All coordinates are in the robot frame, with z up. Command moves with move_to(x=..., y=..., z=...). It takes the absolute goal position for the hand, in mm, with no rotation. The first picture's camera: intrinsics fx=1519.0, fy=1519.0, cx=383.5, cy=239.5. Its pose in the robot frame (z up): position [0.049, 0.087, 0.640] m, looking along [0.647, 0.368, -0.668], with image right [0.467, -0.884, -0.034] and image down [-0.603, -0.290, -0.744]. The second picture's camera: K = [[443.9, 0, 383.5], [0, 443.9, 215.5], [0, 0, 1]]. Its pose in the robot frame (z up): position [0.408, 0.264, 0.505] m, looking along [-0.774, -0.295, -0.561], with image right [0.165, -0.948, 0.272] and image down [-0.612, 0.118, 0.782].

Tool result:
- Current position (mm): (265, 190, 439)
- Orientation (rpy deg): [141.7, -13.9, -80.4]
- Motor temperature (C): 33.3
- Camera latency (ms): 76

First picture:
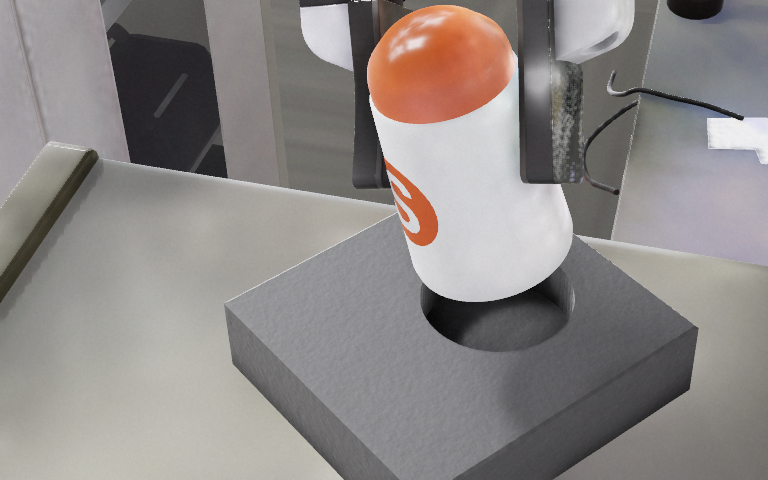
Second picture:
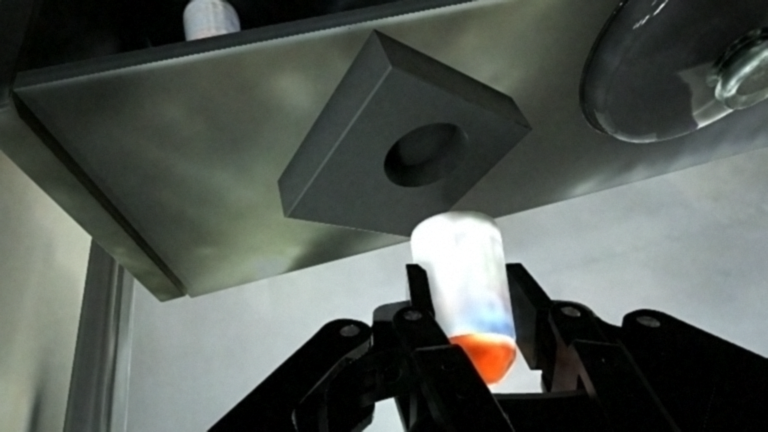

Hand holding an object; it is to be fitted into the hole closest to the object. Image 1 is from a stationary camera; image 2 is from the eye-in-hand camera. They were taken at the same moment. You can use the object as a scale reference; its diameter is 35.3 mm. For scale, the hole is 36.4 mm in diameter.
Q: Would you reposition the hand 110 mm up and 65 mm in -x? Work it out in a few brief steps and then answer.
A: Now at (265, 190, 439)
Move by (-65, 0, 110)
x: 265 - 65 = 200
y: 190 + 0 = 190
z: 439 + 110 = 549
Answer: move_to(x=200, y=190, z=549)
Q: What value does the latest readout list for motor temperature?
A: 33.3 C
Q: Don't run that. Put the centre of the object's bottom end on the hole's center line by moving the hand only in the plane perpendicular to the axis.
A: move_to(x=279, y=195, z=439)
